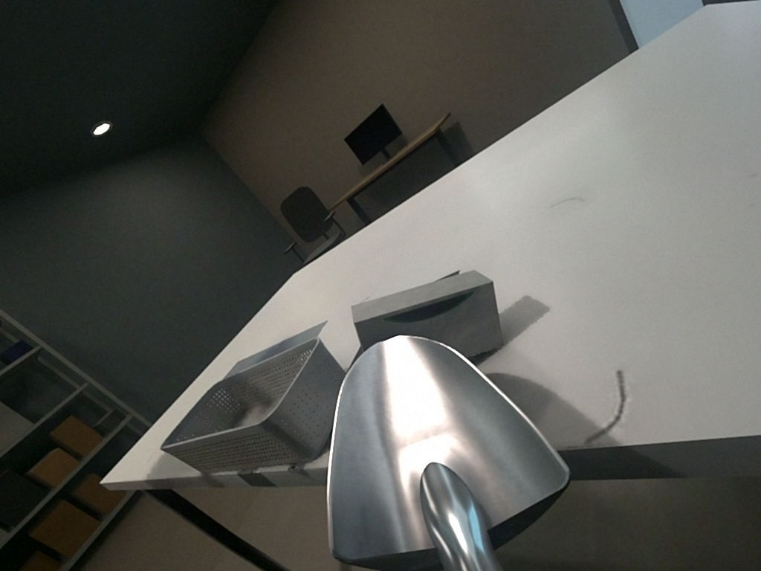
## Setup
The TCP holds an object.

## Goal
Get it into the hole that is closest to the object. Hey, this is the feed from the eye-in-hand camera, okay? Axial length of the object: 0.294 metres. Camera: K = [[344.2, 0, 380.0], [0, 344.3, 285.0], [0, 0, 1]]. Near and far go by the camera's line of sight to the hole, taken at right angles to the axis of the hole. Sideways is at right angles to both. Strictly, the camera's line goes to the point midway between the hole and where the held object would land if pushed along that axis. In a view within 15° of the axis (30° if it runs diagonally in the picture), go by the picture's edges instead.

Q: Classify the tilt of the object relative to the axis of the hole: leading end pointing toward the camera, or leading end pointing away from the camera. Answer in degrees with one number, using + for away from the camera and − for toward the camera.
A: -2
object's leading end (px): [387, 339]
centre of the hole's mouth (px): [429, 311]
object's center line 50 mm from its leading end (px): [404, 384]
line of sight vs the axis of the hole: 26°
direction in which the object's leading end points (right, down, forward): [-0.15, -0.30, 0.94]
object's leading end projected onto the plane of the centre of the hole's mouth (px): [384, 331]
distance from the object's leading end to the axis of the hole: 0.0338 m
